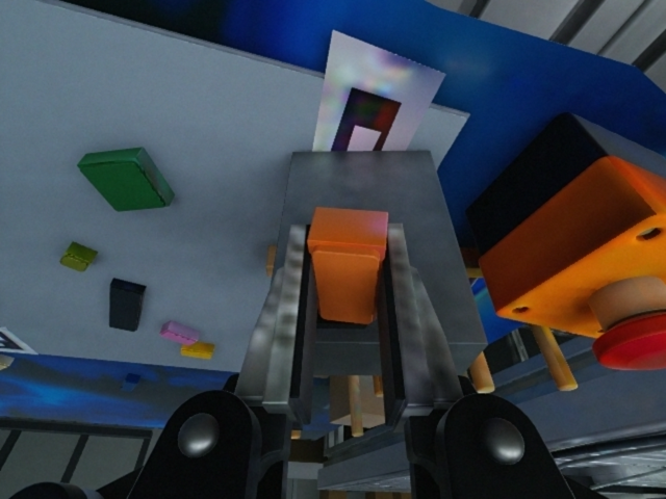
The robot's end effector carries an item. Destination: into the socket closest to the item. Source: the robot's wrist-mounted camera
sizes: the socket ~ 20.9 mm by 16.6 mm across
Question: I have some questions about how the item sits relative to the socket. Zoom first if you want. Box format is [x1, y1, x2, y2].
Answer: [260, 200, 540, 480]
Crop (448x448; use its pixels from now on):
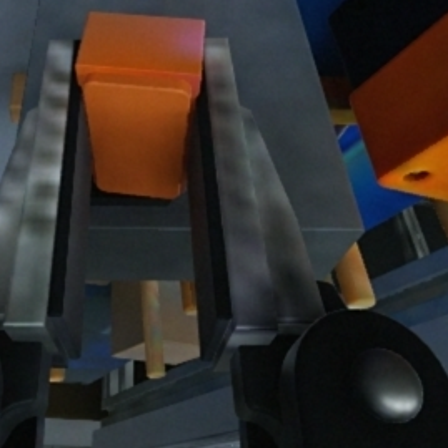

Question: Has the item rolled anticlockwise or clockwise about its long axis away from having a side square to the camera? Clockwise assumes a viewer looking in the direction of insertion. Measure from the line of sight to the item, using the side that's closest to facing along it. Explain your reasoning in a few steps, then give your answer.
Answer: Across its leading end, its midline runs from [97, 164] to [186, 173]
Square to the camera, that would run from [96, 168] to [186, 168]
So it's rolled about 7° clockwise
Final answer: Clockwise

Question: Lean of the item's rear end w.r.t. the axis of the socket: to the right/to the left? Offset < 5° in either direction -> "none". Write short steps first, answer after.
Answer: Leading end at [141, 168]
30 mm back along its center line: [140, 56]
If it were straight, that would be at [144, 53]
The difference has a component of 4.1 px to the left
At about 7.68 px/mm, that's 4.1 / 7.68 = 0.5 mm
Its rear end leans asin(0.5 / 30) = 1° that way, so its leading end points to the right
Final answer: none

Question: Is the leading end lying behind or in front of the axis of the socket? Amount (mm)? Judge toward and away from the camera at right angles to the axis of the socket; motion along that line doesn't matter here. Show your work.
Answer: Leading end at [141, 168], socket at [113, 161]
Gap along the axis ≈ 13.7 mm
Pushed straight in, it lands at [140, 203]
Its miss has a component of 43.0 px toward the viewer
Scale that way ≈ 4.44 px/mm
Offset = 43.0 / 4.44 = 9.7 mm
Final answer: 9.7 mm in front

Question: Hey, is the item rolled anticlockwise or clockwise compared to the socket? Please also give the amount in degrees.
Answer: 7° clockwise

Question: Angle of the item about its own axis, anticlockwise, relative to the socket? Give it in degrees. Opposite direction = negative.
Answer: -7

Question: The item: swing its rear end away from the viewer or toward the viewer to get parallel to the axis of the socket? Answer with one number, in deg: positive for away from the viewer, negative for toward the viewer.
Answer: 1

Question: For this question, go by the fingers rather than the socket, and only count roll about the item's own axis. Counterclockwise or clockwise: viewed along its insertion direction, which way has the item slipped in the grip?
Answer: It has slipped clockwise in the grip.

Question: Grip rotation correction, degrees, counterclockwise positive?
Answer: +7°

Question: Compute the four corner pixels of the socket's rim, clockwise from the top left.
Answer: [66, 127], [162, 128], [165, 198], [60, 197]

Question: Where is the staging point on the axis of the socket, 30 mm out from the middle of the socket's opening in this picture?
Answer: [108, 67]

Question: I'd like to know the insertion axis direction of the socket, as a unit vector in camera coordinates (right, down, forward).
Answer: [0.02, 0.63, 0.77]

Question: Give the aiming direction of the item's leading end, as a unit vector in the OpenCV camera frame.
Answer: [0.04, 0.63, 0.78]
